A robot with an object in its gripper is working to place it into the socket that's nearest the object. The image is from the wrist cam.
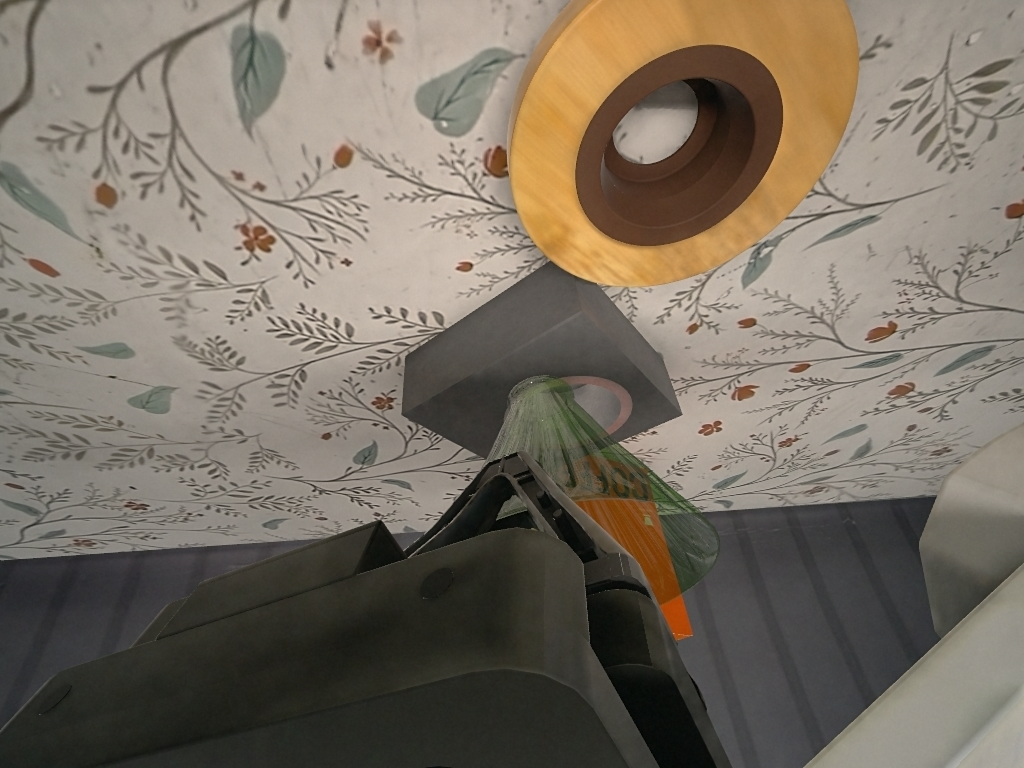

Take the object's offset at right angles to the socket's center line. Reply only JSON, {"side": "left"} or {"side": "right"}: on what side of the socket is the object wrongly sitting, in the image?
{"side": "left"}

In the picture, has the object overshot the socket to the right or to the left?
It has overshot to the left.
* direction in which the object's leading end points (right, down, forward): [-0.08, -0.70, 0.71]

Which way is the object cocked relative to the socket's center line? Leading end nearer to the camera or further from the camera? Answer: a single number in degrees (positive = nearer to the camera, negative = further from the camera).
-8

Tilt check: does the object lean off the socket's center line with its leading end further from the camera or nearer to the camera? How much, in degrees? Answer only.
further, 8°
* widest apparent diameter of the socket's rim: 107 px
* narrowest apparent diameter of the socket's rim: 58 px
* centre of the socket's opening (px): (567, 416)
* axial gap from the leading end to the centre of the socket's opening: 3 mm

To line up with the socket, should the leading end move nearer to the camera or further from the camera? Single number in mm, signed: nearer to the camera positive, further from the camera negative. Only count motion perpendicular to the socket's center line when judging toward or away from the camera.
-23

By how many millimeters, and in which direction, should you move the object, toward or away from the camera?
23 mm away from the camera
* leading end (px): (540, 398)
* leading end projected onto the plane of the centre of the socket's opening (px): (539, 392)
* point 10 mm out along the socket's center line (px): (571, 433)
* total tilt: 8°
